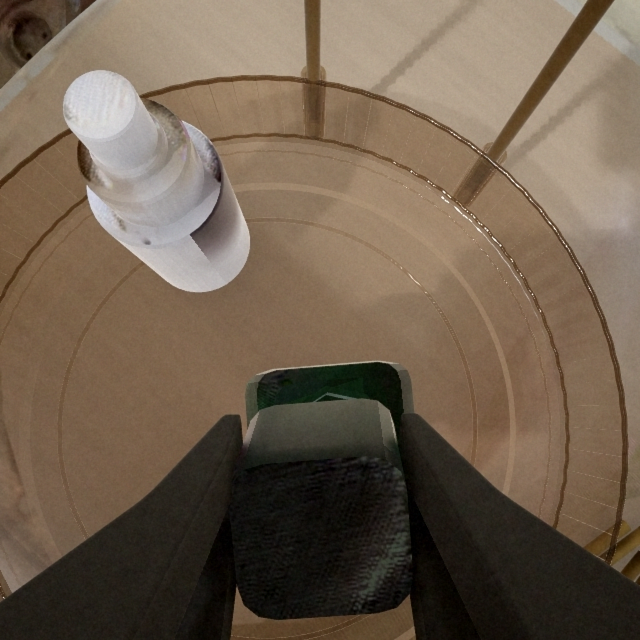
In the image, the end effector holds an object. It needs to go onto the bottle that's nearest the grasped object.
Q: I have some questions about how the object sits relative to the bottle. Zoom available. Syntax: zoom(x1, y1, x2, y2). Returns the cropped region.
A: zoom(130, 340, 410, 620)
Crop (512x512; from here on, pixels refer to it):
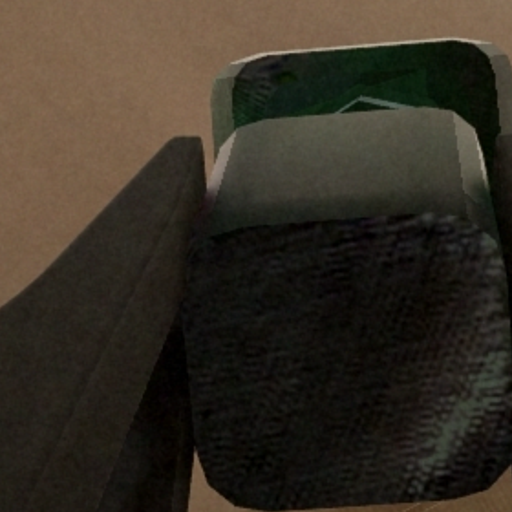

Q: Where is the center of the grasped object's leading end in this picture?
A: (355, 236)

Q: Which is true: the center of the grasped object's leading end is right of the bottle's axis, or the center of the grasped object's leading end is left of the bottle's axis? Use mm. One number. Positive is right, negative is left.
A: -3

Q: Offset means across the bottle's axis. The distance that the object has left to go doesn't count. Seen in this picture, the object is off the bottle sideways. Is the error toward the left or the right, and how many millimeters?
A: Toward the left, 3 mm

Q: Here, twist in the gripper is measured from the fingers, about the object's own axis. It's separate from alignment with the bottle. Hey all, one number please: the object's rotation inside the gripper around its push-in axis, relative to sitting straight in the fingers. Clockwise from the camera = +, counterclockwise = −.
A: -5°

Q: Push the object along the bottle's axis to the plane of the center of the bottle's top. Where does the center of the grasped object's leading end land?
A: (354, 231)

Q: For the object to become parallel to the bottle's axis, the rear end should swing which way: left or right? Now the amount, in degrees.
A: 1° right

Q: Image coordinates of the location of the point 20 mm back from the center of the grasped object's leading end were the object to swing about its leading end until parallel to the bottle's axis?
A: (357, 256)

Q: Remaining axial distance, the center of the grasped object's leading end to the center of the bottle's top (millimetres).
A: Unclear when looking along the axis: probably 0 to 10 mm. A look from the side would settle it.

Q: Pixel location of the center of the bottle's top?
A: (377, 182)

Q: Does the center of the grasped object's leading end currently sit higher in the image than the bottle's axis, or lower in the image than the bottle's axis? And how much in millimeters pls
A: 6 mm lower

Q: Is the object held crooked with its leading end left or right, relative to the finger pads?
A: right

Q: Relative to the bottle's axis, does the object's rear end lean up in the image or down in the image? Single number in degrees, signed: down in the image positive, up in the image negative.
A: 14

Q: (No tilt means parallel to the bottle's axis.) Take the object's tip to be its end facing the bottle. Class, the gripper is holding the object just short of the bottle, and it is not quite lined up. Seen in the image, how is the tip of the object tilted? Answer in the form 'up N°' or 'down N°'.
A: up 14°

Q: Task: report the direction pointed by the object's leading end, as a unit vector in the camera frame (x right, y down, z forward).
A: [0.02, -0.11, 0.99]
